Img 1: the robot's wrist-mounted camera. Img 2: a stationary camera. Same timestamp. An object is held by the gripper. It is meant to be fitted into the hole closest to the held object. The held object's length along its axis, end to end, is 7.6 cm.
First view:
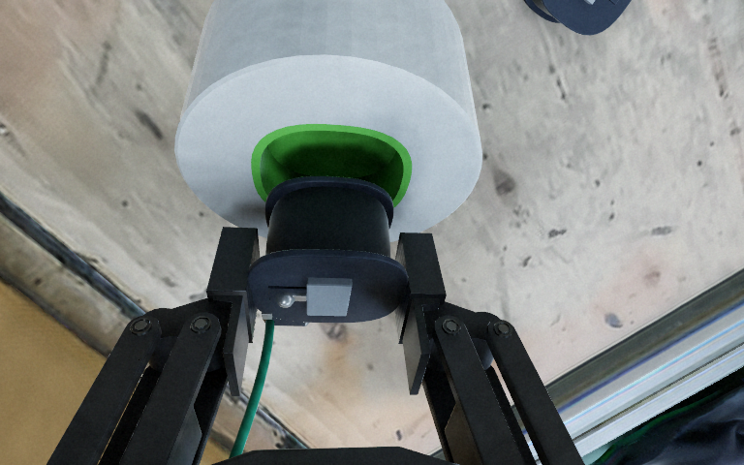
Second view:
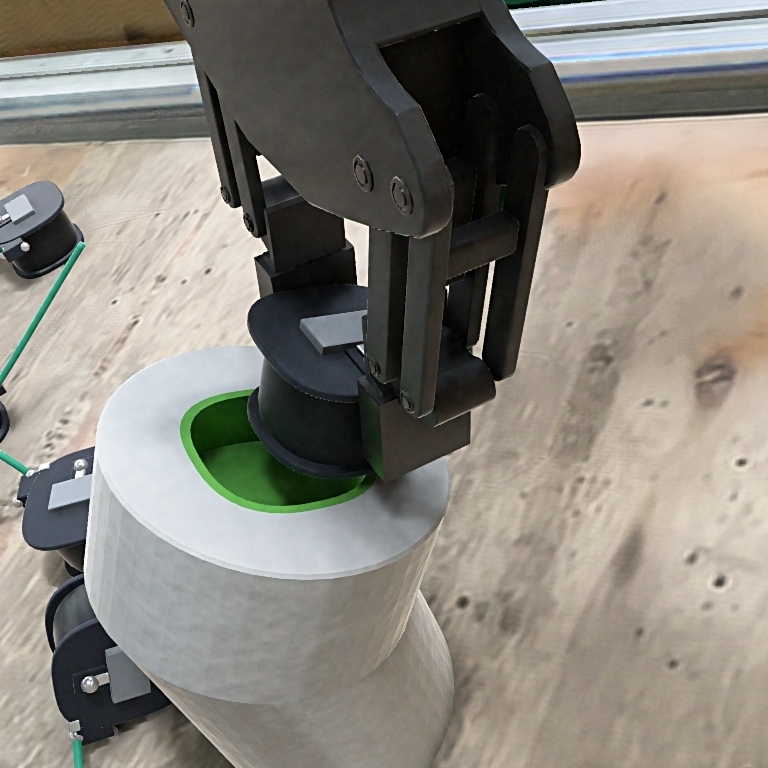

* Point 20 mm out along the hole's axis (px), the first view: (329, 255)
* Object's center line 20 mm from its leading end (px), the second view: (347, 342)
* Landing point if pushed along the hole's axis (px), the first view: (330, 204)
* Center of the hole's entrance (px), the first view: (332, 179)
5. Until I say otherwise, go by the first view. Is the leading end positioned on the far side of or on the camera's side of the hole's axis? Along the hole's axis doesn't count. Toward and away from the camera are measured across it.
Far side
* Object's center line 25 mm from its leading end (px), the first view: (327, 308)
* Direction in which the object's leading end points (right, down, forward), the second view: [-0.19, 0.80, 0.57]
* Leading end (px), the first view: (329, 215)
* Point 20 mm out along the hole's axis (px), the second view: (298, 362)
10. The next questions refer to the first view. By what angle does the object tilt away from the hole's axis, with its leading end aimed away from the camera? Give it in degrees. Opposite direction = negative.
2
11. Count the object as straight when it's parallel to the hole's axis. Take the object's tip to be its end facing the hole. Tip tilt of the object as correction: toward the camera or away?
As correction, the tip should be tilted 2° toward the camera.
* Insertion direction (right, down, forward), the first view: [-0.02, -0.86, 0.51]
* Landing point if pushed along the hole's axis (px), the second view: (327, 437)
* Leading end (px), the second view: (330, 425)
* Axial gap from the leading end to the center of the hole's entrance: 3.1 mm
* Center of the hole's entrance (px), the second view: (279, 445)
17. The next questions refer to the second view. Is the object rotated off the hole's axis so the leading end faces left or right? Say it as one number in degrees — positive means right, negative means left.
2
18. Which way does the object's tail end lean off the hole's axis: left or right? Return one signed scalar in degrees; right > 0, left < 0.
-2
